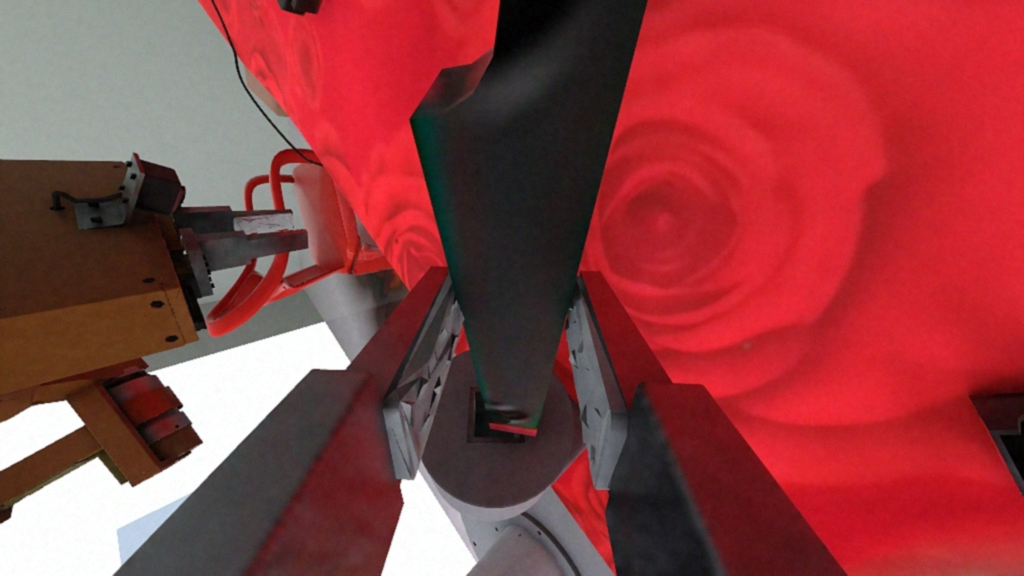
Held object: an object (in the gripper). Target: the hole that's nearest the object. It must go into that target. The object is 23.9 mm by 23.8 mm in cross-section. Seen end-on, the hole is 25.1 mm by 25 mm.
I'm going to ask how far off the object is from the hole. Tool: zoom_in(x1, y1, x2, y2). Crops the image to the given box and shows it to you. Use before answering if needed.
zoom_in(430, 320, 600, 490)
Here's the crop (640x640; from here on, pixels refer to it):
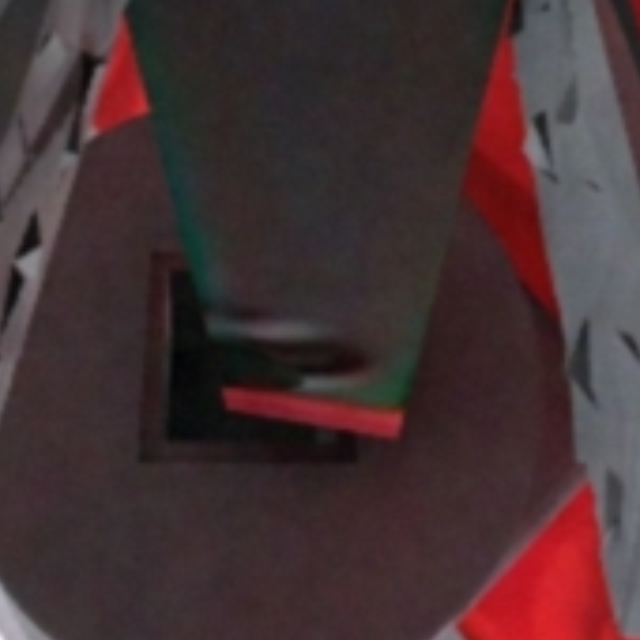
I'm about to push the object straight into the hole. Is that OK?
Not yet. Swing the object's back end 4° right and 6° farther from the camera, pivoting on its leading end. Turn it 10° counterclockwise, as seen from its back end. Shift the object 10.5 mm left and 1.7 mm closer to the camera. Then slide it straight in.
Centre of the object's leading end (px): (324, 336)
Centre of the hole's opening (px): (249, 352)
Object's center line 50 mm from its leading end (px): (327, 212)
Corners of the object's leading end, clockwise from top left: (258, 242), (416, 267), (397, 438), (227, 409)
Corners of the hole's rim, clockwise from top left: (168, 269), (331, 271), (336, 442), (158, 441)
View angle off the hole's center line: 20°
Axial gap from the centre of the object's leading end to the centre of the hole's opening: 7.1 mm
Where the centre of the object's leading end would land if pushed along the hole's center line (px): (320, 353)
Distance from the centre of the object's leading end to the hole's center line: 10.6 mm
